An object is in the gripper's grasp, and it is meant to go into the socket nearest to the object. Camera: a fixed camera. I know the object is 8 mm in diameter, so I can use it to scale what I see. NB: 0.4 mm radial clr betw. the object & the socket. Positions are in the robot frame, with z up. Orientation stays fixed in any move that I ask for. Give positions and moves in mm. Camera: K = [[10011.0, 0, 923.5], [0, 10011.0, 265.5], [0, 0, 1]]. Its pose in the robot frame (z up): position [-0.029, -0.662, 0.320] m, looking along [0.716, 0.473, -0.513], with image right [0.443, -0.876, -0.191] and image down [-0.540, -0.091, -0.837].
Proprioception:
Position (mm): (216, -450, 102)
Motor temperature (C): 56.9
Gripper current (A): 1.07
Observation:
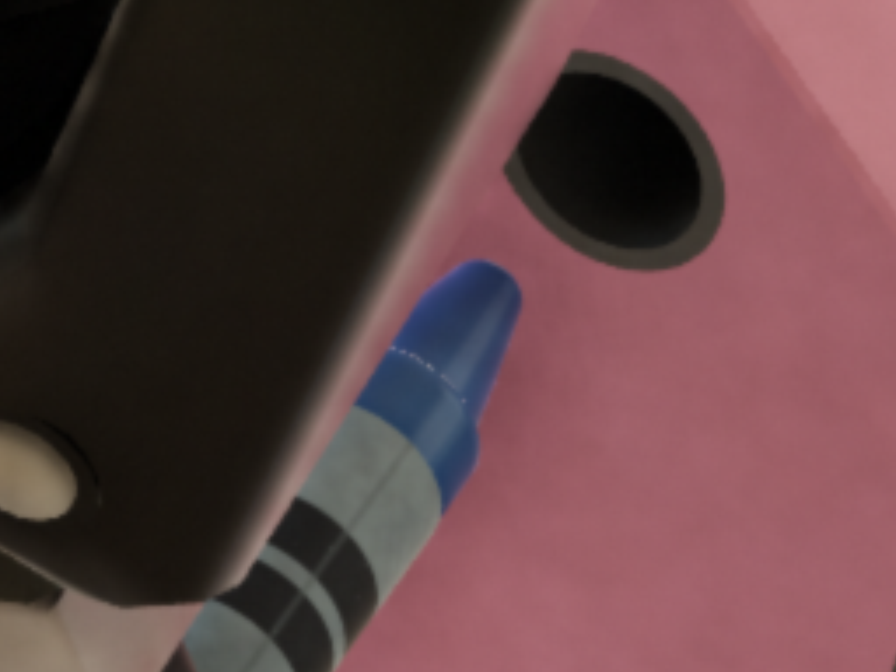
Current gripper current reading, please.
1.07 A

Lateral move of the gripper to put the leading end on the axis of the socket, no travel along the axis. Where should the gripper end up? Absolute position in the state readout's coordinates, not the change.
(216, -450, 102)

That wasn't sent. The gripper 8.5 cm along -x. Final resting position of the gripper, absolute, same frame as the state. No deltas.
(131, -450, 102)
